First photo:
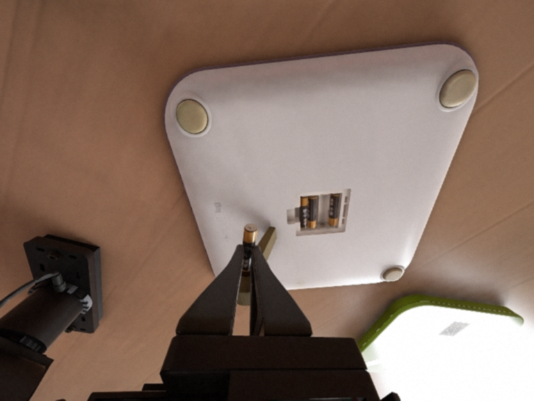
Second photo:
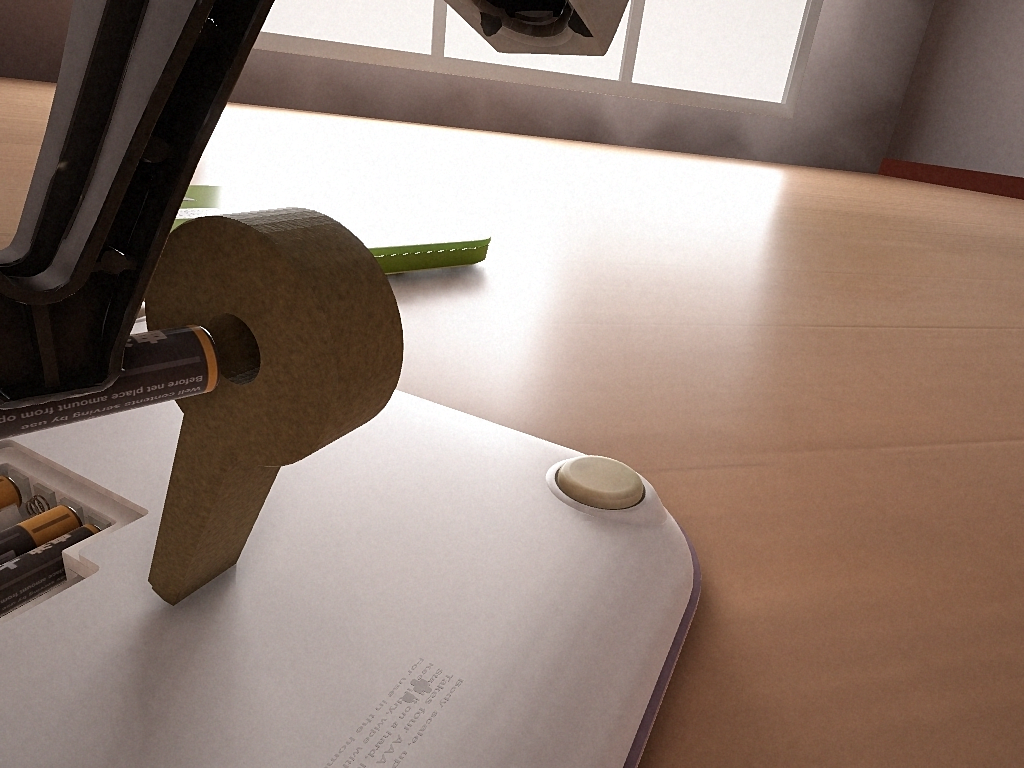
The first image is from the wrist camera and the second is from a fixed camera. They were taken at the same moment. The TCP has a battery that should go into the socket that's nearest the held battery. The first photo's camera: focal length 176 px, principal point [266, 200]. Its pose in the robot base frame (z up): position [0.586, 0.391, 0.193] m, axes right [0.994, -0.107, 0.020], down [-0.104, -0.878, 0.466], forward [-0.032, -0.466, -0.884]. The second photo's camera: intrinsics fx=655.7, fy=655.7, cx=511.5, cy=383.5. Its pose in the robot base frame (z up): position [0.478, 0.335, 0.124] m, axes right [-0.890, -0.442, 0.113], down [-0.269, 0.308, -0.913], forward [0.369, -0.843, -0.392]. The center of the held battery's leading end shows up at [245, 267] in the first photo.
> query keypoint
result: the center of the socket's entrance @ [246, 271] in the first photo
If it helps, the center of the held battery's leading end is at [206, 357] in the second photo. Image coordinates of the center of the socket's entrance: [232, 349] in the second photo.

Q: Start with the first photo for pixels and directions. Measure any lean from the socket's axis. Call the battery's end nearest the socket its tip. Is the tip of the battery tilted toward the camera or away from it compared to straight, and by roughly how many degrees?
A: Away from the camera, 5°
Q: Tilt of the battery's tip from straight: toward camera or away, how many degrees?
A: Away, 5°
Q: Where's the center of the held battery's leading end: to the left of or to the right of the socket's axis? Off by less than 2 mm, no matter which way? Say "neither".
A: neither
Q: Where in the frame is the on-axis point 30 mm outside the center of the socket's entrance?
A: [240, 245]
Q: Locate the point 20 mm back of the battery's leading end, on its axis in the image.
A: [247, 250]
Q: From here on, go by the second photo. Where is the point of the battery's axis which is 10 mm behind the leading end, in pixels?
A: [135, 371]
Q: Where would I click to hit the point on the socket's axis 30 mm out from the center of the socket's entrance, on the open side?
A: [28, 416]
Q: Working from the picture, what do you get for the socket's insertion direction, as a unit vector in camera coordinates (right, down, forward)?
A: [0.44, -0.31, 0.84]
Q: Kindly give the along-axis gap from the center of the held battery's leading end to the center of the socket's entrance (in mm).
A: 5
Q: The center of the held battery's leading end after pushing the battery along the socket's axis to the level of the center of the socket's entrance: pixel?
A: [233, 348]
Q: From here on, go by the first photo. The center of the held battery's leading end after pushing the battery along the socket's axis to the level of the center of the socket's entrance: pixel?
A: [246, 271]
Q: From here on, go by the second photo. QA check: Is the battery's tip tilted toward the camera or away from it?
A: The tip is tilted 13° toward the camera.
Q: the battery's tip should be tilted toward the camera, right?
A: no
